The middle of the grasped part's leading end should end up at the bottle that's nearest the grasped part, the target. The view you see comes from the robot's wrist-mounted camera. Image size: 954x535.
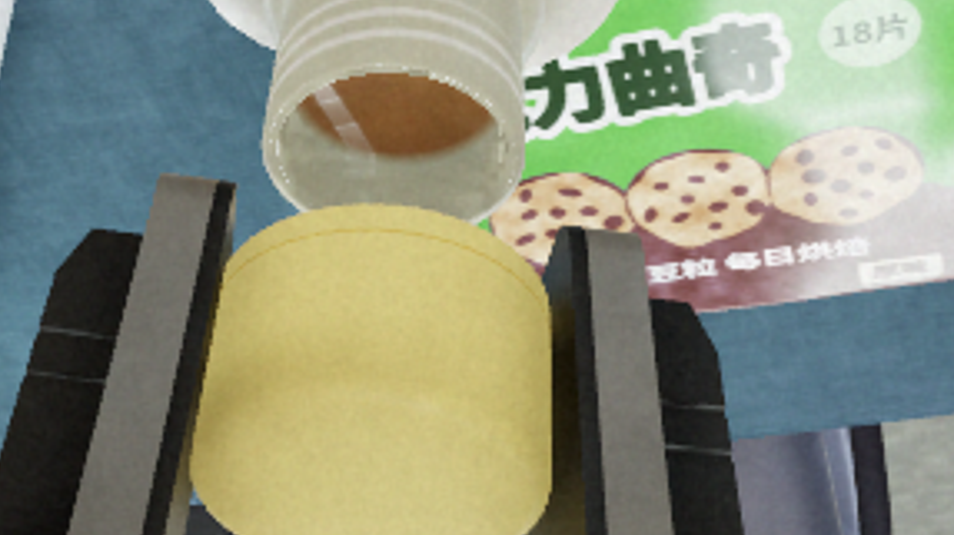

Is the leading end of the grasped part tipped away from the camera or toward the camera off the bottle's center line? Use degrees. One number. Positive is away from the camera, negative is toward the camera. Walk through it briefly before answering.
Leading end at [383, 309]
10 mm back along its center line: [375, 404]
If it were straight, that would be at [376, 404]
The difference has a component of 0.0 px away from the camera
At about 6.3 px/mm, that's 0.0 / 6.3 = 0.0 mm
Its tail end leans asin(0.0 / 10) = 0° that way
Answer: 0
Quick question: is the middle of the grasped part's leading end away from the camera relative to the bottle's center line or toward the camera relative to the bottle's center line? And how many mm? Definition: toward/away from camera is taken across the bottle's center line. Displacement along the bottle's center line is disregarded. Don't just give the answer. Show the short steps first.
Leading end at [383, 309], bottle at [393, 157]
Gap along the axis ≈ 14.4 mm
Pushed straight on, it lands at [391, 190]
Its miss has a component of 33.2 px away from the camera
Scale that way ≈ 6.69 px/mm
Offset = 33.2 / 6.69 = 5.0 mm
Answer: Away, 5.0 mm
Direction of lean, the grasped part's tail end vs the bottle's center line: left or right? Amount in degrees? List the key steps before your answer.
Leading end at [383, 309]
10 mm back along its center line: [375, 404]
If it were straight, that would be at [376, 404]
The difference has a component of 0.8 px left
At about 11.46 px/mm, that's 0.8 / 11.46 = 0.1 mm
Its tail end leans asin(0.1 / 10) = 1° that way, so its leading end points right
Answer: Left, 1°
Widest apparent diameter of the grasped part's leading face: 333 px
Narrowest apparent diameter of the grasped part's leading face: 199 px
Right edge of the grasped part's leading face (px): [549, 321]
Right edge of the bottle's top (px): [525, 166]
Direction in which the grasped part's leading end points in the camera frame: [0.05, -0.68, 0.73]
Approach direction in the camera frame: [0.04, -0.68, 0.73]
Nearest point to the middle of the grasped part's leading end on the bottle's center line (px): [384, 276]
